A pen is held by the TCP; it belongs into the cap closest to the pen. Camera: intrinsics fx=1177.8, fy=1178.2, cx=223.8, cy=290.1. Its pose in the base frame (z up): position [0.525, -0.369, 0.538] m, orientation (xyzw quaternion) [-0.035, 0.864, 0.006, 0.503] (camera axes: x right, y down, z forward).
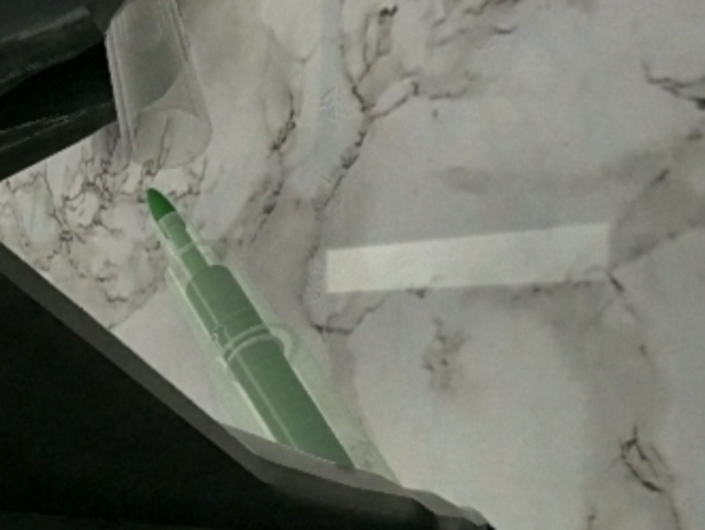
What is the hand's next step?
Tilt the pen's back end 14 degrees left and 4 degrees away from the camera, pivoting on its leading end. Shift the pen 3.3 mm right. Then slide it straight in.
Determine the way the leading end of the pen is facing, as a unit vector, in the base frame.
[0.80, -0.60, 0.07]
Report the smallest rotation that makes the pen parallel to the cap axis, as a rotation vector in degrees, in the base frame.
[7, 8, -10]
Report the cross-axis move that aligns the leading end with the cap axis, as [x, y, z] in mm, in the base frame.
[-1.0, -0.4, -3.3]
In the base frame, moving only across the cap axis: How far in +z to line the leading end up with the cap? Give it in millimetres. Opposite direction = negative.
-3.3
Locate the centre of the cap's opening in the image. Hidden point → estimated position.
x=168, y=137
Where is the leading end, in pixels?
x=149, y=189
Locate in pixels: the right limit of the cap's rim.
x=204, y=129
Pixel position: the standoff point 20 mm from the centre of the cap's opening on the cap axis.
x=199, y=269
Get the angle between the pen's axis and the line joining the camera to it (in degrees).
45 degrees
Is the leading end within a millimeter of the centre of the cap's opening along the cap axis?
no
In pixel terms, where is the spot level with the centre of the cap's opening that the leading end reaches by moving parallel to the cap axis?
x=138, y=139
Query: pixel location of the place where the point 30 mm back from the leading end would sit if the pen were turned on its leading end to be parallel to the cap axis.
x=198, y=416
